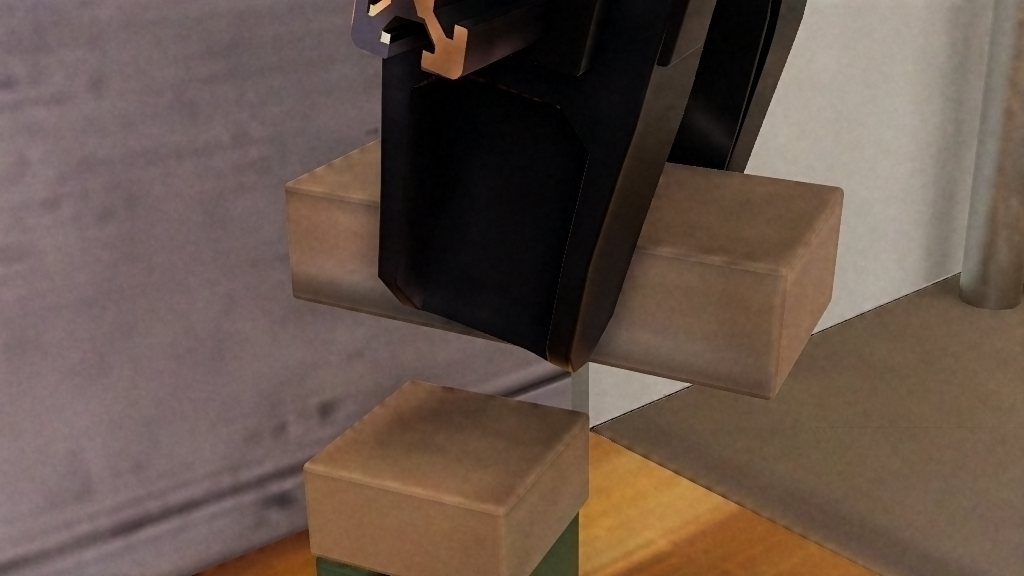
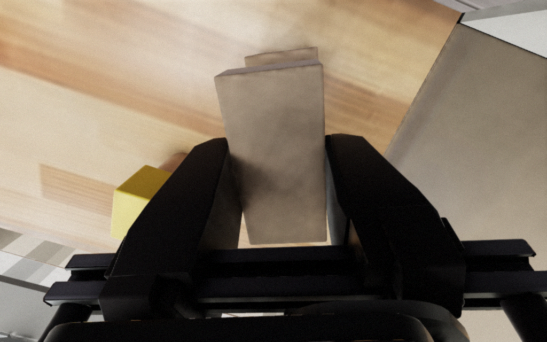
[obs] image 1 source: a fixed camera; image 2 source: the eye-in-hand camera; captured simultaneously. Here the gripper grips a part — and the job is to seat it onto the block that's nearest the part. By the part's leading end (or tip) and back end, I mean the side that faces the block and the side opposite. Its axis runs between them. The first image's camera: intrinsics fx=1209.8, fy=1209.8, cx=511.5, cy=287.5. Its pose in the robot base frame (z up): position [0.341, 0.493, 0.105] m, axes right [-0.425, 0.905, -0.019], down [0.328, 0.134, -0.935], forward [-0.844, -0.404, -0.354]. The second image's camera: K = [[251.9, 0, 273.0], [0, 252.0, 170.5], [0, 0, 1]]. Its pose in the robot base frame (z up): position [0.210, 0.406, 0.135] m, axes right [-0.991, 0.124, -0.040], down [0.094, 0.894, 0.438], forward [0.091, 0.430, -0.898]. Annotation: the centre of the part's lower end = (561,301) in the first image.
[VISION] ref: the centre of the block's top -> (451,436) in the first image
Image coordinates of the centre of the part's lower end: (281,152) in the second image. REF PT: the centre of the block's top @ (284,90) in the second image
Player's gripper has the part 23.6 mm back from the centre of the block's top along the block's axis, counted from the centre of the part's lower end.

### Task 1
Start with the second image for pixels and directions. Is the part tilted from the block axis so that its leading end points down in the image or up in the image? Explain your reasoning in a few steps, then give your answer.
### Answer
Leading end at (281,152)
10 mm back along its center line: (279,165)
If it were straight, that would be at (280,164)
The difference has a component of 1.2 px down in the image
At about 2.8 px/mm, that's 1.2 / 2.8 = 0.4 mm
Its back end leans asin(0.4 / 10) = 2° that way, so its leading end points up in the image
=> Up
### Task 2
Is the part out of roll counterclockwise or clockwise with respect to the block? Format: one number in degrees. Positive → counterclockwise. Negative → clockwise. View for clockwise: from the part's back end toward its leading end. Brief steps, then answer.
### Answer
Across its leading end, its midline runs from (242,155) to (321,149)
Matched to the block, that would run from (242,156) to (321,149)
So it's rolled about 1° clockwise
=> -1
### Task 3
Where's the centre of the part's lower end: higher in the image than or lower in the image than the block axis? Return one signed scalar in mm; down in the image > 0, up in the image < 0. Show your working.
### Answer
Leading end at (281,152), block at (284,90)
Gap along the axis ≈ 23.6 mm
Pushed straight on, it lands at (281,132)
Its miss has a component of 42.0 px down in the image
Scale that way ≈ 2.34 px/mm
Offset = 42.0 / 2.34 = 17.9 mm
=> +17.9
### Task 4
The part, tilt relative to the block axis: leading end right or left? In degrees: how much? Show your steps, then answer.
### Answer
Leading end at (281,152)
10 mm back along its center line: (279,165)
If it were straight, that would be at (280,164)
The difference has a component of 0.8 px left
At about 3.08 px/mm, that's 0.8 / 3.08 = 0.3 mm
Its back end leans asin(0.3 / 10) = 2° that way, so its leading end points right
=> Right, 2 deg
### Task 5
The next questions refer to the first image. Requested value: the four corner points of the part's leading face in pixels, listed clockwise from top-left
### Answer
(290,300), (408,226), (832,302), (772,404)
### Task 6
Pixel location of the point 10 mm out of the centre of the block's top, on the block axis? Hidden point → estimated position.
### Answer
(448,370)
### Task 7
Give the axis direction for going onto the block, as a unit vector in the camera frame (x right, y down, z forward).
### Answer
[0.02, 0.93, 0.35]
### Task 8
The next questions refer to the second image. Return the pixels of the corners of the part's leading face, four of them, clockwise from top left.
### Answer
(225,69), (318,58), (323,216), (254,219)
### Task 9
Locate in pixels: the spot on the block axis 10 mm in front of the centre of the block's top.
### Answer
(284,95)
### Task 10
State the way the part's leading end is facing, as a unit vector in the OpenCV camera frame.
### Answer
[0.07, -0.48, 0.88]
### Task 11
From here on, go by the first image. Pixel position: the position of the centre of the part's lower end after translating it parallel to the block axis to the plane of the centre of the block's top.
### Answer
(562,472)
